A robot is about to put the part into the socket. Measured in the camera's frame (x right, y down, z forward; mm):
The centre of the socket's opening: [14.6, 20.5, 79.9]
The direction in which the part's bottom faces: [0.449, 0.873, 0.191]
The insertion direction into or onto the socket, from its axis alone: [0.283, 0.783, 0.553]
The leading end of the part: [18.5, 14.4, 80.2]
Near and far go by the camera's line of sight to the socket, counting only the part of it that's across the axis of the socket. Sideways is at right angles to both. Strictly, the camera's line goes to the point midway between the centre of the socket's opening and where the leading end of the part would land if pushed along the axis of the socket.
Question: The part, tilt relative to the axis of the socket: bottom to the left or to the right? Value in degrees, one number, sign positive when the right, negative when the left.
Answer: 11
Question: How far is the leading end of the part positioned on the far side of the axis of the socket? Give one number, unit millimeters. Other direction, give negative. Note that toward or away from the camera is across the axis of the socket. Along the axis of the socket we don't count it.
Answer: 3.7
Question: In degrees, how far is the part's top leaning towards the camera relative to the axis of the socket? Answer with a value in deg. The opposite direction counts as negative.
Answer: -21
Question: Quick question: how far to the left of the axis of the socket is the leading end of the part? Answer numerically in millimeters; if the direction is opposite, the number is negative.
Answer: -5.3
